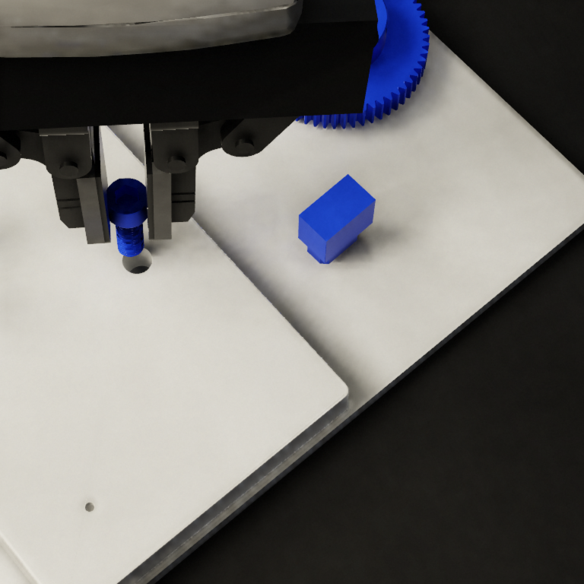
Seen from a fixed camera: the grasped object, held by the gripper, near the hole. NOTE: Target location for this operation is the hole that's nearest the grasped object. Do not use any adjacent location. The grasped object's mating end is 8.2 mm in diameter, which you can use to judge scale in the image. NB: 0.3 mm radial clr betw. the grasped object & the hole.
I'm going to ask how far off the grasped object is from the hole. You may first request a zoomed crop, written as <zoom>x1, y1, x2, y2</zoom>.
<zoom>80, 190, 190, 300</zoom>
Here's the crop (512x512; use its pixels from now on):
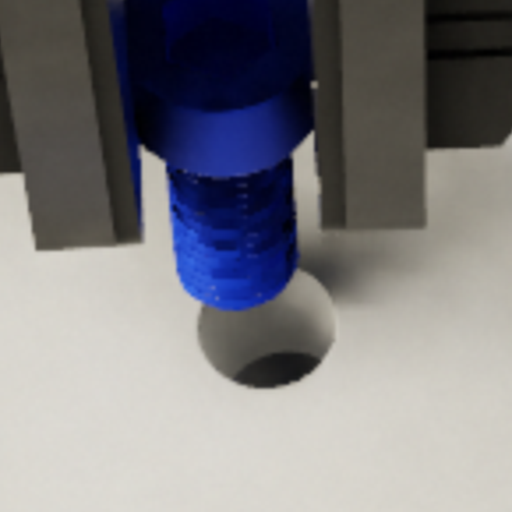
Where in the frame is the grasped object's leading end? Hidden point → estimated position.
x=236, y=258
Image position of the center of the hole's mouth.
x=267, y=325
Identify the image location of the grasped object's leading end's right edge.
x=298, y=246
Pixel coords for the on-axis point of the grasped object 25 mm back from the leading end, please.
x=220, y=55
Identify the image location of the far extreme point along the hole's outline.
x=253, y=265
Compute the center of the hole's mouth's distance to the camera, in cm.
43.0 cm
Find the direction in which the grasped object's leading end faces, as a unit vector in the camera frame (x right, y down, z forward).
[-0.06, 0.48, 0.87]
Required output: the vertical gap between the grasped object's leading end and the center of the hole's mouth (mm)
3.2 mm
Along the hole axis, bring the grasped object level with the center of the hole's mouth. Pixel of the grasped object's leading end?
x=241, y=278
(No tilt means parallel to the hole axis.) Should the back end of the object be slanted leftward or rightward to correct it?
It should be slanted leftward.
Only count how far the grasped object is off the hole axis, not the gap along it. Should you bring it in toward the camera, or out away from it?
In toward the camera
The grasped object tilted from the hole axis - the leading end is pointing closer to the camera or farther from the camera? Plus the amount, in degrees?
Closer, 4 degrees
